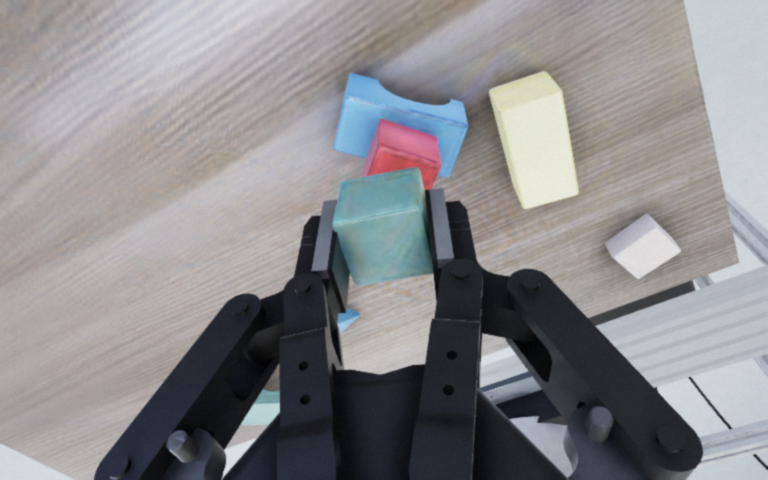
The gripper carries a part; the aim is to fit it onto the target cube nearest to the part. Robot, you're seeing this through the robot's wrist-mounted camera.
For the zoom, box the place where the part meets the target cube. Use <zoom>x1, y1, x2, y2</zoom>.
<zoom>280, 110, 490, 320</zoom>
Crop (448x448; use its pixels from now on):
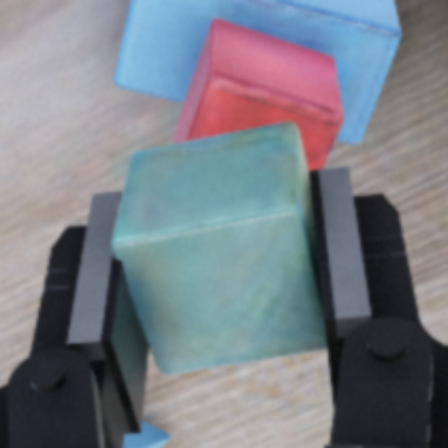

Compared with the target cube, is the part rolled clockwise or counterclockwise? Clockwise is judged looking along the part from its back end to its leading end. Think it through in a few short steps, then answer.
Across its leading end, its midline runs from [150, 217] to [313, 186]
Matched to the target cube, that would run from [150, 178] to [308, 226]
So it's rolled about 33° counterclockwise
=> counterclockwise

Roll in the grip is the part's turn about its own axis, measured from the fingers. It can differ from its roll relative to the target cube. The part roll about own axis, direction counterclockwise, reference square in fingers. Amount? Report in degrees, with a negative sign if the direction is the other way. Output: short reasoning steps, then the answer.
Across its leading end, its midline runs from [150, 217] to [313, 186]
Square in the fingers, that would run from [148, 211] to [314, 193]
So it's rolled about 6° counterclockwise
=> 6

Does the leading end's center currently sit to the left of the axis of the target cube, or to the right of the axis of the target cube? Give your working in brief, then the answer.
Leading end at [230, 202], target cube at [254, 156]
Gap along the axis ≈ 26.5 mm
Pushed straight on, it lands at [231, 131]
Its miss has a component of 23.4 px left
Scale that way ≈ 4.87 px/mm
Offset = 23.4 / 4.87 = 4.8 mm
=> left

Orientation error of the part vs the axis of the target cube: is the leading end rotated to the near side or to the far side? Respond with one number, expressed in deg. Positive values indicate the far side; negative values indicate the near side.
0

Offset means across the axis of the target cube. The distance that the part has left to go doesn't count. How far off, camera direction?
6.1 mm too close to the camera.

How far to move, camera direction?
6.1 mm away from the camera.

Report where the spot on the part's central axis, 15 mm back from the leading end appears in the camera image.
[229, 250]

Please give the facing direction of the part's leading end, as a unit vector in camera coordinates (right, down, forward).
[0.03, -0.60, 0.80]

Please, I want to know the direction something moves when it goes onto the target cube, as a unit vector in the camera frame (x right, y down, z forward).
[0.01, -0.61, 0.79]

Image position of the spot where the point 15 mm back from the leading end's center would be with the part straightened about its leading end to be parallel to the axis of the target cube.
[230, 250]
